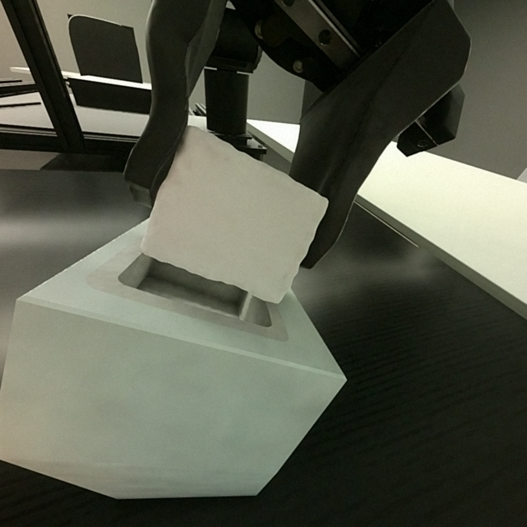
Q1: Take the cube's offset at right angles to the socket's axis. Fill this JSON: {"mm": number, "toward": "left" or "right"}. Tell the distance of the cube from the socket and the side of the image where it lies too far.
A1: {"mm": 1.0, "toward": "right"}

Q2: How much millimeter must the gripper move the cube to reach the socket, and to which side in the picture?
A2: 1.0 mm to the left

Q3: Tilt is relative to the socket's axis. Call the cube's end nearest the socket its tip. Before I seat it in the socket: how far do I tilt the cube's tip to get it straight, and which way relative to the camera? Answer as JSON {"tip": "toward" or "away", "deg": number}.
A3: {"tip": "away", "deg": 5}

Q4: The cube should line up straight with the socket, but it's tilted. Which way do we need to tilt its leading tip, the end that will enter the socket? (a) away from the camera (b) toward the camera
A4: a

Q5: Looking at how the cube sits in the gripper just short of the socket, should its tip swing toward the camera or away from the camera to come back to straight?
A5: Its tip should swing 5° away from the camera.

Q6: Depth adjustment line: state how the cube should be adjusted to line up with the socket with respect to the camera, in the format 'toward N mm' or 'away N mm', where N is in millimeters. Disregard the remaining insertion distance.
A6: away 1.7 mm

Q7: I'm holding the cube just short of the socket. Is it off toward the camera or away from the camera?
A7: It's off toward the camera.
